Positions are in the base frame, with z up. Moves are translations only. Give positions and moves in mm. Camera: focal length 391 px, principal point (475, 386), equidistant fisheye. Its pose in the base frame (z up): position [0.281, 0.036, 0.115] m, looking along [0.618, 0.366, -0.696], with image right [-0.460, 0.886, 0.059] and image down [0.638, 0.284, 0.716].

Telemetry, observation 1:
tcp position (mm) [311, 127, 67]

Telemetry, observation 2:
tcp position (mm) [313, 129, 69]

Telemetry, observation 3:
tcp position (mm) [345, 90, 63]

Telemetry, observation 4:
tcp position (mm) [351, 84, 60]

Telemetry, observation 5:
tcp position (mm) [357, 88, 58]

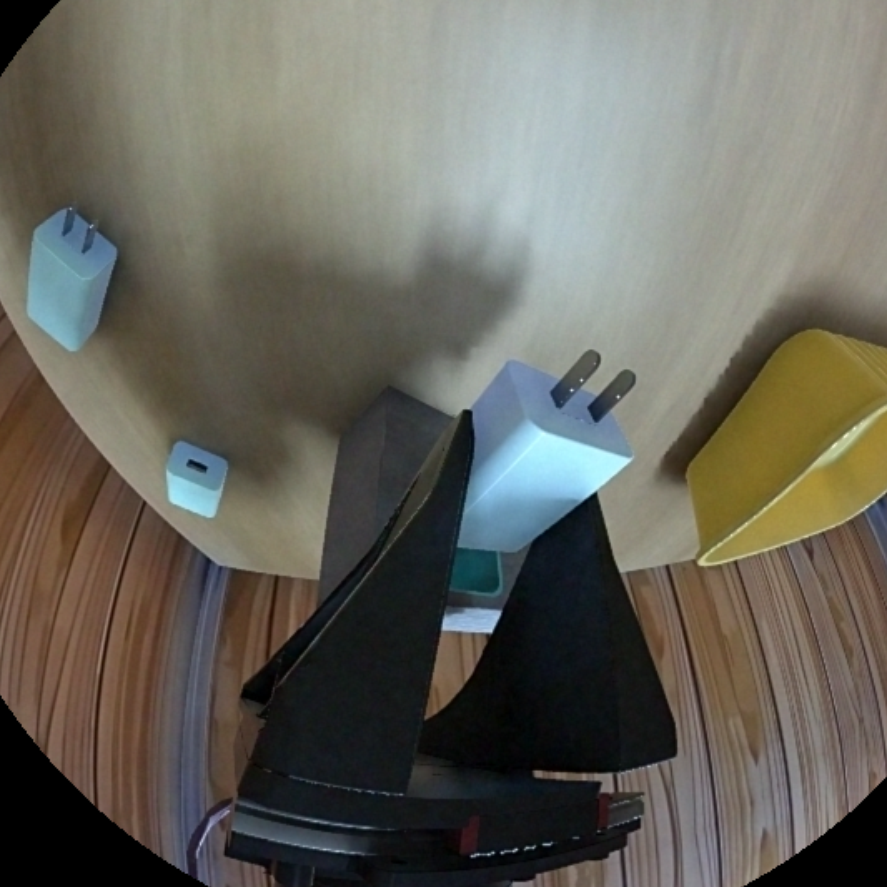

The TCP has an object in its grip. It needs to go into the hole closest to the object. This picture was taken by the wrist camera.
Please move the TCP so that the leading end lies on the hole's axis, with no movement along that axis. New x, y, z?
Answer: [361, 103, 59]
